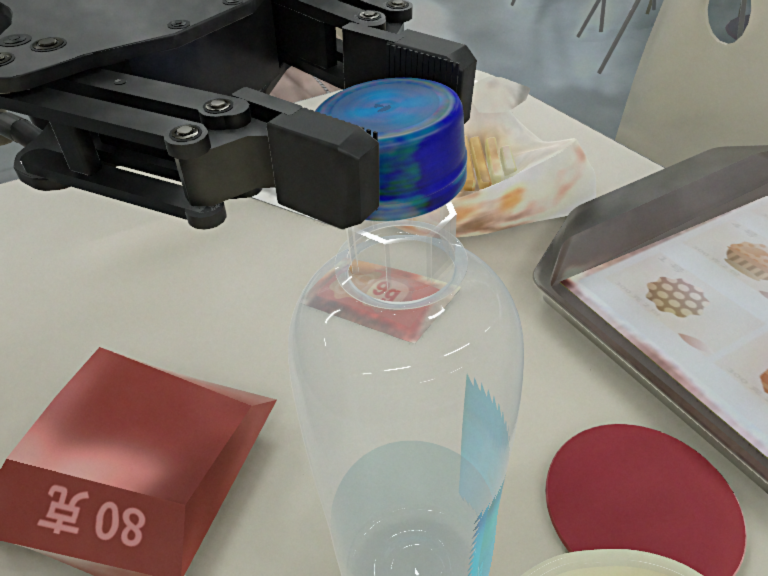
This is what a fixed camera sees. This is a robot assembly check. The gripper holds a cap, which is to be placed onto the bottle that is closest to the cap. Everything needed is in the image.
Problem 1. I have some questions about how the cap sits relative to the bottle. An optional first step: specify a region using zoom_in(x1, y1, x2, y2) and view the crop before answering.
zoom_in(320, 80, 530, 290)
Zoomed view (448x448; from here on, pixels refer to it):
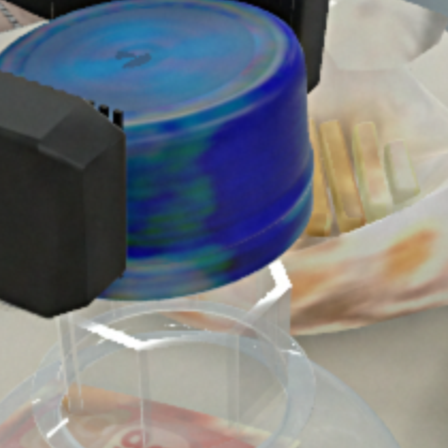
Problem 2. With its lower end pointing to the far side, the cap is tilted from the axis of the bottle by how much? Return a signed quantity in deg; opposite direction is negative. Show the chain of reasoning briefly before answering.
If it were straight, the cap would be seen about 58° from end-on
It's seen about 59° from end-on
Its top leans 59 - 58 = 1° to the far side, so its lower end points to the near side
Answer: -1
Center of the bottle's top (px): (167, 274)
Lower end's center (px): (158, 214)
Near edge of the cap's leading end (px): (162, 303)
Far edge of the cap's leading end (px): (155, 140)
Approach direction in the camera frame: [0.05, 0.73, 0.68]
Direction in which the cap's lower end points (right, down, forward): [0.12, 0.74, 0.66]
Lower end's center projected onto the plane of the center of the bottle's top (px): (161, 275)
